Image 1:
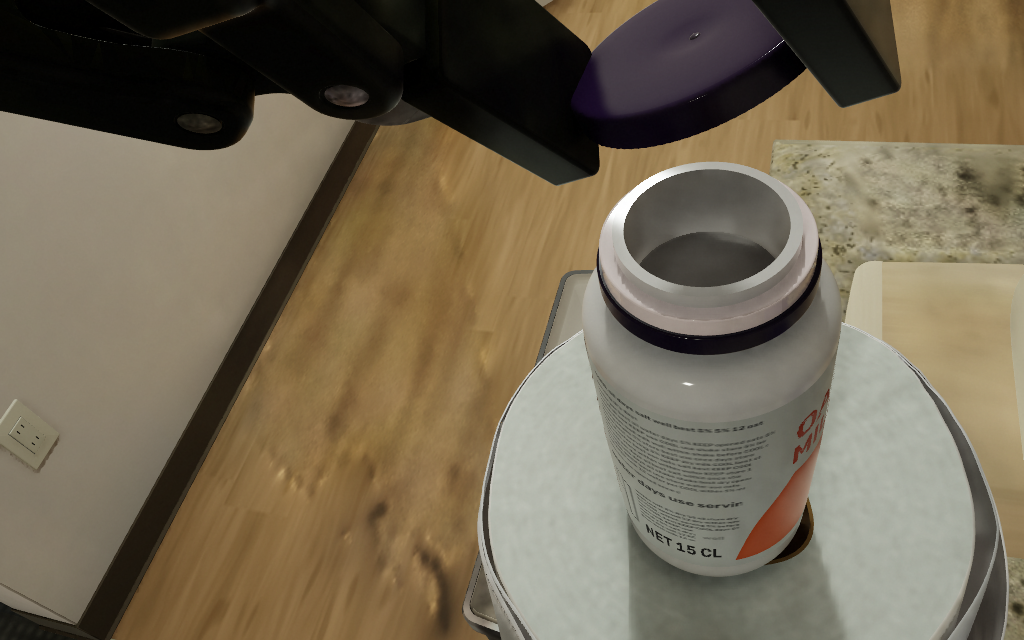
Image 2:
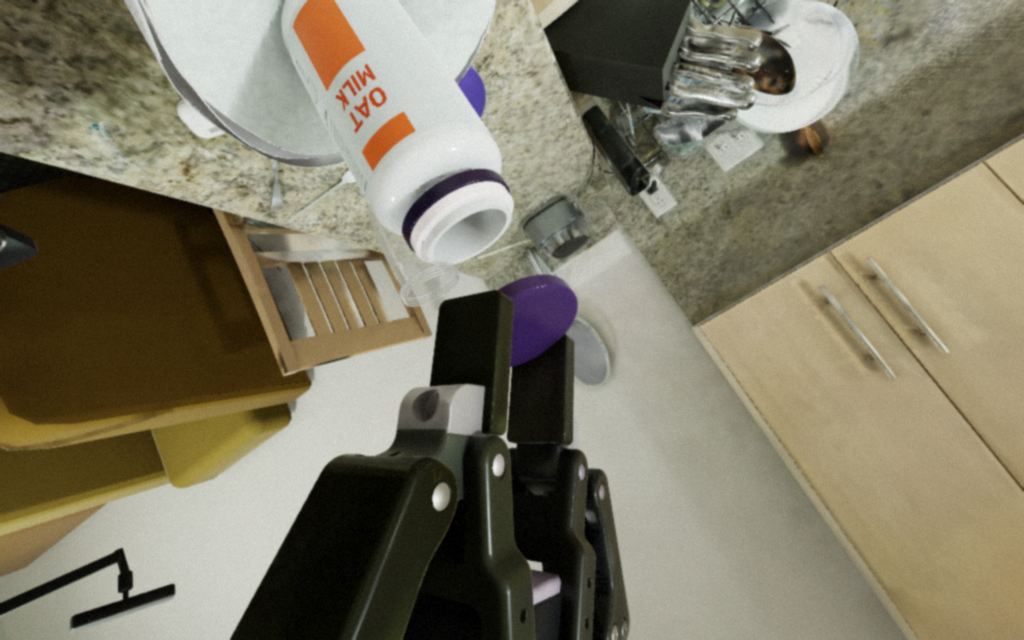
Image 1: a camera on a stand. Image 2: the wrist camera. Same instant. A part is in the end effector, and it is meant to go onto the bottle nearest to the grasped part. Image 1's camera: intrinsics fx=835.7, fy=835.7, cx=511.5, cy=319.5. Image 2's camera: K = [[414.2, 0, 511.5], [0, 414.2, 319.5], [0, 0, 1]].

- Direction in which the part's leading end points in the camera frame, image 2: [-0.43, -0.71, 0.56]
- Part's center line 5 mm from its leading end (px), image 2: (526, 330)
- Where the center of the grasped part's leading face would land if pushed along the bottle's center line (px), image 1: (705, 224)
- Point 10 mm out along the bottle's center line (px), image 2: (485, 261)
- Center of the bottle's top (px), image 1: (705, 223)
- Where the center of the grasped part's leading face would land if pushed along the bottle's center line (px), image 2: (471, 237)
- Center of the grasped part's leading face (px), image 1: (702, 64)
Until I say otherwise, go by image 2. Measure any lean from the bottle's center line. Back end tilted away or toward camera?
toward
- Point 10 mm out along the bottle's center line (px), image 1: (703, 181)
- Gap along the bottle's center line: 32.7 mm
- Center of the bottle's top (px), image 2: (471, 237)
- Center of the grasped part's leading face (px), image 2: (519, 319)
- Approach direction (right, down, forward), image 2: [-0.50, -0.84, 0.20]
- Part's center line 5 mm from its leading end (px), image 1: (688, 33)
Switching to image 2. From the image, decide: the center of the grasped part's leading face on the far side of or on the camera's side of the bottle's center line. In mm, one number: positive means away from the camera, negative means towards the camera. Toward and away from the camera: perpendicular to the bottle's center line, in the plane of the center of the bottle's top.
0.2
